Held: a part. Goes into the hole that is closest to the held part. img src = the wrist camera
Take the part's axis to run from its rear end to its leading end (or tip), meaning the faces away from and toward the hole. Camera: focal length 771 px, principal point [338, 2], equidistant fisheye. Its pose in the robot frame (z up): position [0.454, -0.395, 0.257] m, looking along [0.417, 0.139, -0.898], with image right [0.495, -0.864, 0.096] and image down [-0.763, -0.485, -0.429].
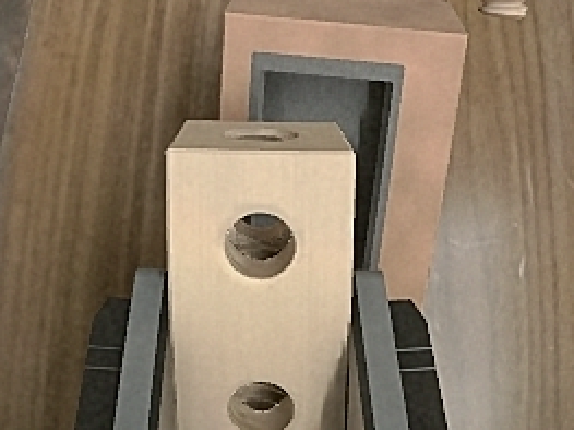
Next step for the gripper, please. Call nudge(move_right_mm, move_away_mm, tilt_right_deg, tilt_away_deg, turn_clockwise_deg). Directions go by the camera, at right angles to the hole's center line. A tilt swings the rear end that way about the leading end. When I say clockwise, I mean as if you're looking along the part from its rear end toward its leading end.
nudge(10.2, 0.8, -4, 14, 3)
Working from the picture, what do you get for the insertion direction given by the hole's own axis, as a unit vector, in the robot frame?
[0.59, 0.25, -0.77]
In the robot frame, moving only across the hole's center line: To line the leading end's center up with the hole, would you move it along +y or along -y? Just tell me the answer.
-y
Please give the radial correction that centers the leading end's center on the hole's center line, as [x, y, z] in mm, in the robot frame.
[3.6, -9.6, -0.3]
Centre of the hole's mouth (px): [315, 196]
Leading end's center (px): [260, 271]
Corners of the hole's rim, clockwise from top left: [260, 69], [393, 81], [364, 304], [246, 293]
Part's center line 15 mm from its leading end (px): [260, 299]
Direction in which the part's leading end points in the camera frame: [-0.10, 0.00, 1.00]
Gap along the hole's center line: 36 mm
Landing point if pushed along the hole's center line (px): [274, 188]
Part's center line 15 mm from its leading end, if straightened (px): [252, 316]
